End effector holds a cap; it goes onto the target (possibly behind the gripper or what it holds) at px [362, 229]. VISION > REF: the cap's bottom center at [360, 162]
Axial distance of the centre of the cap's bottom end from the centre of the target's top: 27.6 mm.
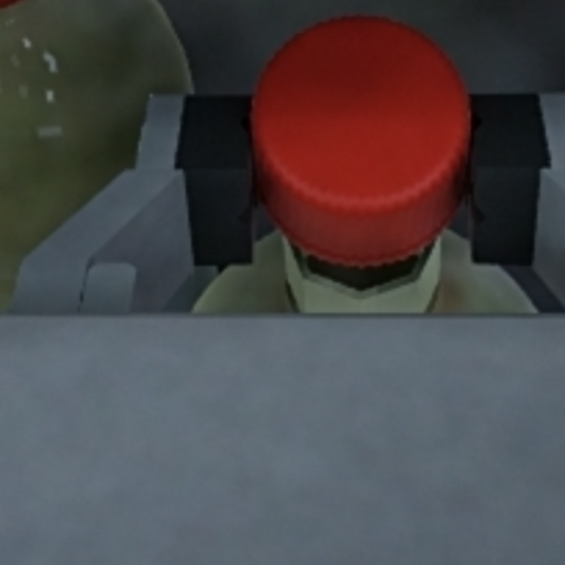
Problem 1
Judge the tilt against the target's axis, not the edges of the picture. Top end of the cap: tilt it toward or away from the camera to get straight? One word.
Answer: away
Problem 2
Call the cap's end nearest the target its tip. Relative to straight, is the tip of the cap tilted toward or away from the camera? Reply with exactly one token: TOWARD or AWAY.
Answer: AWAY
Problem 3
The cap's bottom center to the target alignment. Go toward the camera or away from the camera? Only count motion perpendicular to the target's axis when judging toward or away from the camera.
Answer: away
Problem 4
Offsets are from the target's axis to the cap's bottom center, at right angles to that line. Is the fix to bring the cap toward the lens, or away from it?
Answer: Away from the lens, 6.7 mm.
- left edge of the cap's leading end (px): [253, 163]
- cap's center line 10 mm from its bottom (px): [360, 134]
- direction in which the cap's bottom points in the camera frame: [0.05, 0.54, 0.84]
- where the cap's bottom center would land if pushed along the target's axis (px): [362, 266]
